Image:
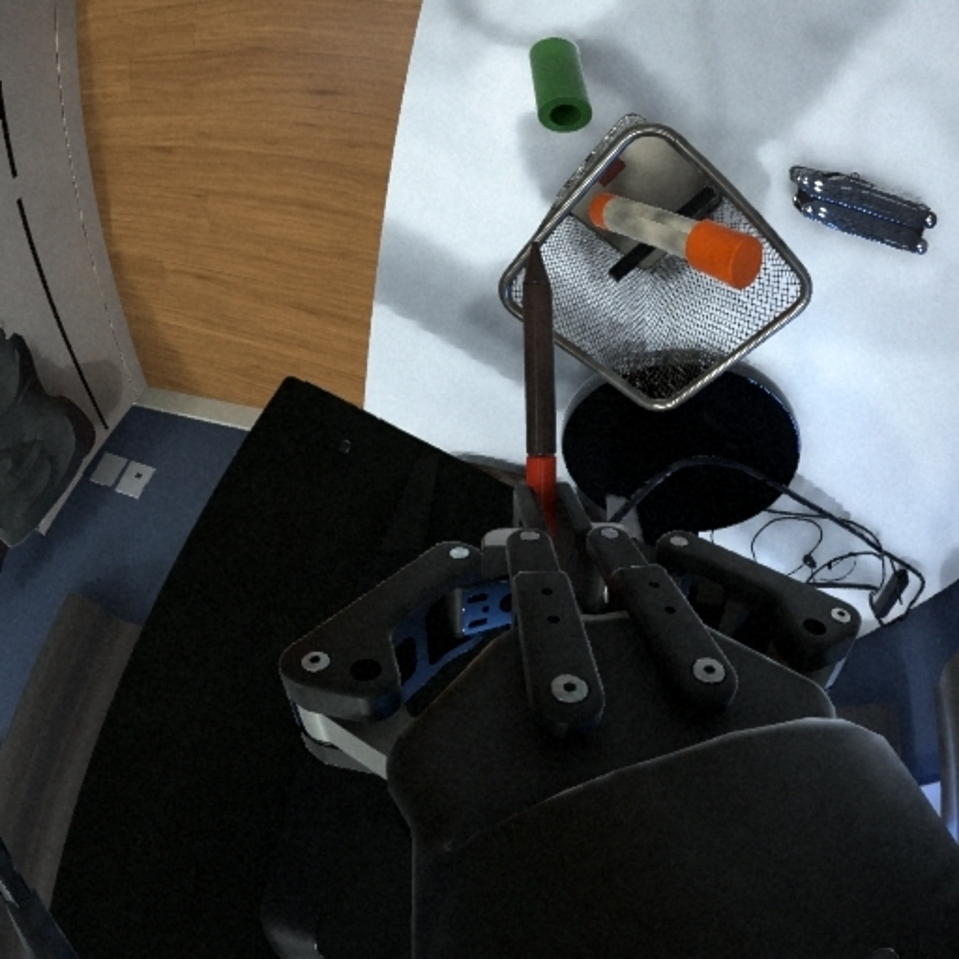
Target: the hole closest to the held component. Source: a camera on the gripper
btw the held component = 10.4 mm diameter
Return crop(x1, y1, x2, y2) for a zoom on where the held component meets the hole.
crop(330, 0, 680, 350)
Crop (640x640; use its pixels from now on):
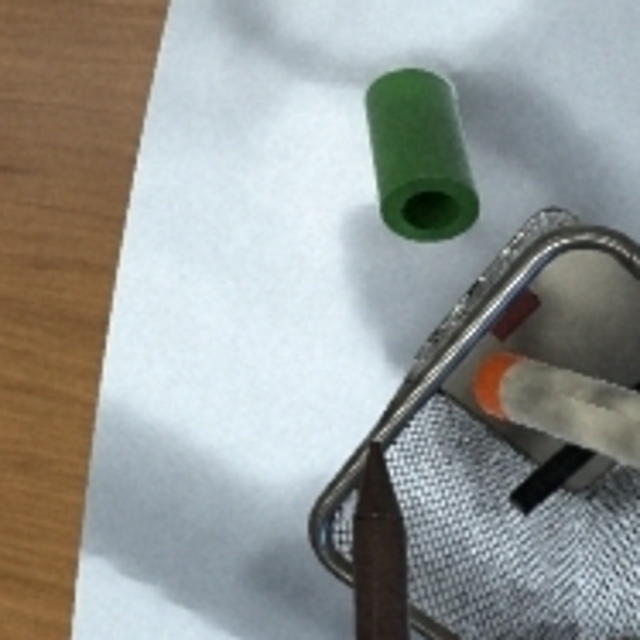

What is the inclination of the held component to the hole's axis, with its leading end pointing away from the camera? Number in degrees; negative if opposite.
-12

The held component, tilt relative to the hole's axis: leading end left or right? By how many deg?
3 deg right

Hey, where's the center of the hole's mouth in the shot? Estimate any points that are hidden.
[430, 210]

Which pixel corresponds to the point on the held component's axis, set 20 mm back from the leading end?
[379, 541]

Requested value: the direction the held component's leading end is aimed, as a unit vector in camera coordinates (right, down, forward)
[-0.03, -0.99, -0.14]

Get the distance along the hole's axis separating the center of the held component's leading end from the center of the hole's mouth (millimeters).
62.7

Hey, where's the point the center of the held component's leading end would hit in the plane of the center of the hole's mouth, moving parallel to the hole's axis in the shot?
[352, 218]
